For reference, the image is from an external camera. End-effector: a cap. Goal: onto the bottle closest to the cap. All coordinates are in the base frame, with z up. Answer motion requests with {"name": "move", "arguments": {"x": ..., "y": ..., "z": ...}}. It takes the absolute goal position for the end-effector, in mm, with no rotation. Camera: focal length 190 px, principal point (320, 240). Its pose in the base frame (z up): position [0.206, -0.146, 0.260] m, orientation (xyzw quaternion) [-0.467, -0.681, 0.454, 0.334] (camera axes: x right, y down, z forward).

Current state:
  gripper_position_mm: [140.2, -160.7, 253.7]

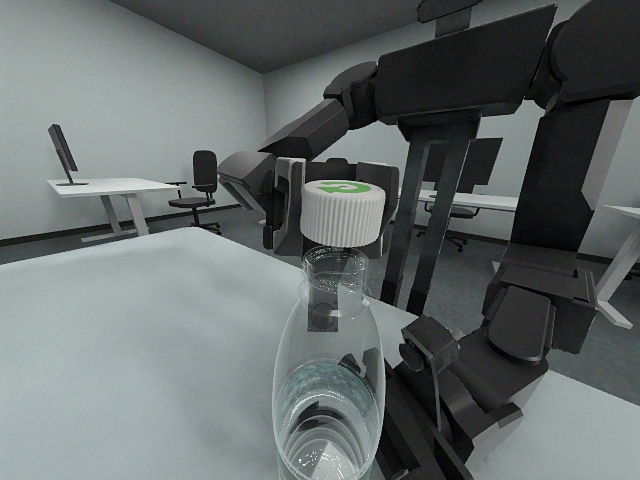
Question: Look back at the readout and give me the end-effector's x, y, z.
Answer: [140.2, -160.7, 253.7]

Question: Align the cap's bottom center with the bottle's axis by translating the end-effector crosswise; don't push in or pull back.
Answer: {"name": "move", "arguments": {"x": 143.4, "y": -160.2, "z": 253.7}}
